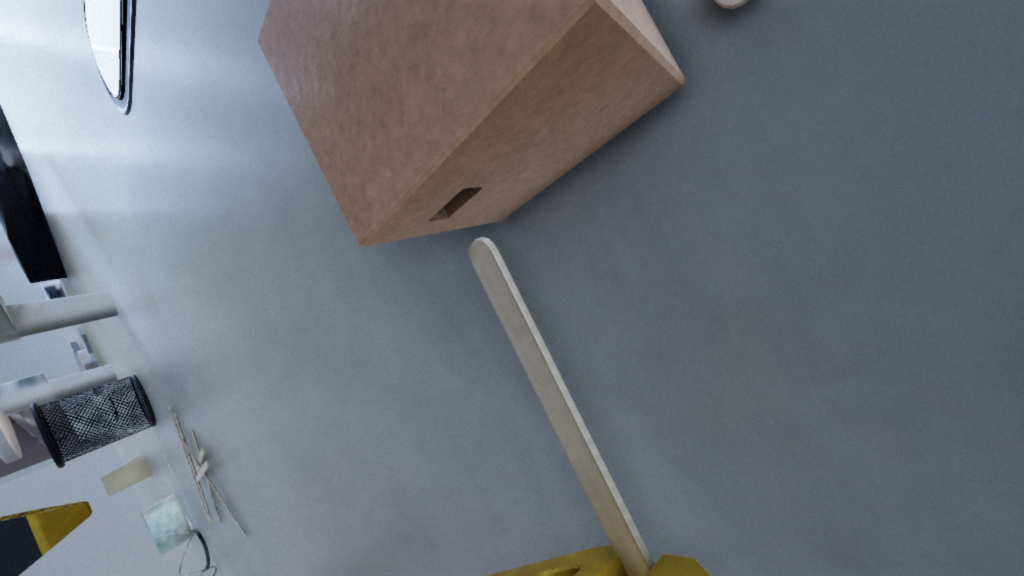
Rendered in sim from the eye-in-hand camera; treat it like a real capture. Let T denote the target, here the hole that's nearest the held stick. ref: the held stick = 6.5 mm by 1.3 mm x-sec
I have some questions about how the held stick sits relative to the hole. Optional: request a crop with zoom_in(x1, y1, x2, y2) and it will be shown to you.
zoom_in(280, 110, 620, 450)
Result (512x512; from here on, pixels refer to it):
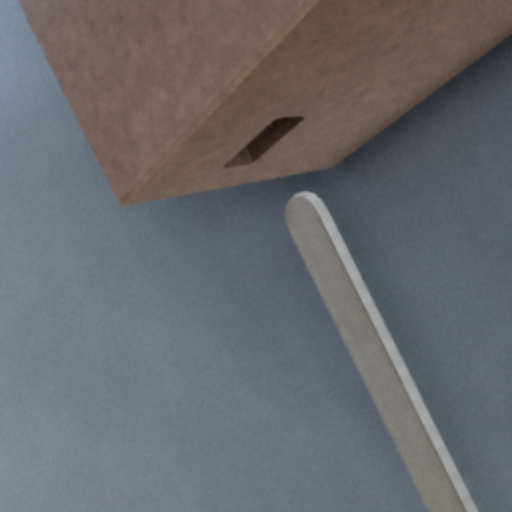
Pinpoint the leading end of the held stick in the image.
(294, 195)
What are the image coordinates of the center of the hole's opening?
(263, 142)
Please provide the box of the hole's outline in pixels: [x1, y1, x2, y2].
[220, 116, 307, 168]
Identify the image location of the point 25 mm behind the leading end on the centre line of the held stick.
(409, 425)
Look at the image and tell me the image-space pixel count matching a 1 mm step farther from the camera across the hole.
3.0
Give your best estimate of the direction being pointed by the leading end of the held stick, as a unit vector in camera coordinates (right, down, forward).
[-0.45, -0.89, 0.02]
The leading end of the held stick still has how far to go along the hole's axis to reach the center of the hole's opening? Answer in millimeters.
7.3 mm
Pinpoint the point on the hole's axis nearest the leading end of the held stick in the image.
(294, 203)
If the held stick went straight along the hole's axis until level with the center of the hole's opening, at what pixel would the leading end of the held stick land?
(261, 130)
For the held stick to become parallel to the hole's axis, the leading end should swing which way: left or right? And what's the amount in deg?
Left, 1°
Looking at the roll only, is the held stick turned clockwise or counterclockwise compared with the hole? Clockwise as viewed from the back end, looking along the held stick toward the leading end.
Counterclockwise
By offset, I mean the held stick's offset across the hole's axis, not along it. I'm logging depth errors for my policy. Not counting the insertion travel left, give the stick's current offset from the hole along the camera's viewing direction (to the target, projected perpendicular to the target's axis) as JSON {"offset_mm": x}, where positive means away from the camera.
{"offset_mm": -3.6}
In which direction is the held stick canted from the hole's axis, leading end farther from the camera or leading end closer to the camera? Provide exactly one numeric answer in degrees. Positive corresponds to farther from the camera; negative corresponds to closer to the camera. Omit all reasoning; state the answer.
-1
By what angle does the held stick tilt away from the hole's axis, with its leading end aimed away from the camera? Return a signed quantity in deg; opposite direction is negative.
-1
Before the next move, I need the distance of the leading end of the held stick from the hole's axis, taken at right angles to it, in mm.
3.6 mm
